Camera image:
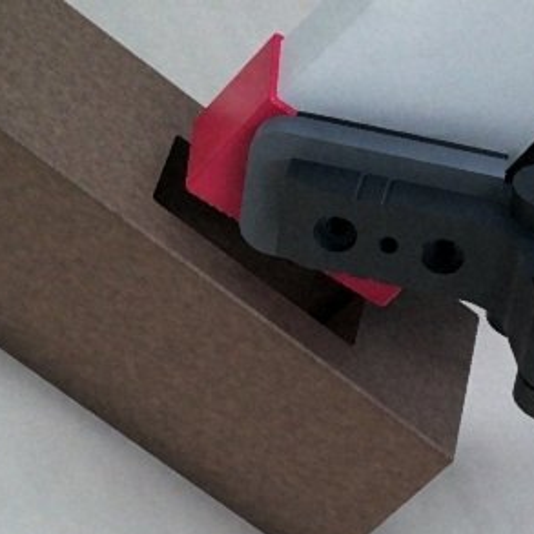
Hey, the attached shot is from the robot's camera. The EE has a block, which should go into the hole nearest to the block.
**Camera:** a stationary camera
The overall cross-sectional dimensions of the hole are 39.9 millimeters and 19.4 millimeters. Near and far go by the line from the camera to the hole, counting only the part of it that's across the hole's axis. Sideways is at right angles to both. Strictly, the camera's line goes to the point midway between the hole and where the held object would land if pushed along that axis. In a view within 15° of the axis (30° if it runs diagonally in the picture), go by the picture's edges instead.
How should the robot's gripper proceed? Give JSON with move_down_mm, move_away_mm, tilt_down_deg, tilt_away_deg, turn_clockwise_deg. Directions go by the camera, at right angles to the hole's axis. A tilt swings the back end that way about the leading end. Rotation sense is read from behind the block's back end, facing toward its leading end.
{"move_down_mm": 0.2, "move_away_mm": -0.2, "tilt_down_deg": 1, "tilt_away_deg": 0, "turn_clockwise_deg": 9}
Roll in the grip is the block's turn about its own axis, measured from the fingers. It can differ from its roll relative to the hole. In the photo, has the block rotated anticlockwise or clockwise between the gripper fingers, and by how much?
It has rotated 9° anticlockwise between the fingers.
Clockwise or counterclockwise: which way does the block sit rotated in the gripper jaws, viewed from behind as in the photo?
Counterclockwise
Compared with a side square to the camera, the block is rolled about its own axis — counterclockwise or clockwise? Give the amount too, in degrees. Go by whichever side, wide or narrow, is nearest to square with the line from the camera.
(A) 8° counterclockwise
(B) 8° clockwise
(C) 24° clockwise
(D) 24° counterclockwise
D
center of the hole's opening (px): (264, 240)
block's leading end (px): (288, 214)
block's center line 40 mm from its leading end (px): (449, 51)
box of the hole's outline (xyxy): [151, 133, 370, 348]
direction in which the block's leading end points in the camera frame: [-0.62, 0.58, 0.53]
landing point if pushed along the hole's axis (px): (264, 238)
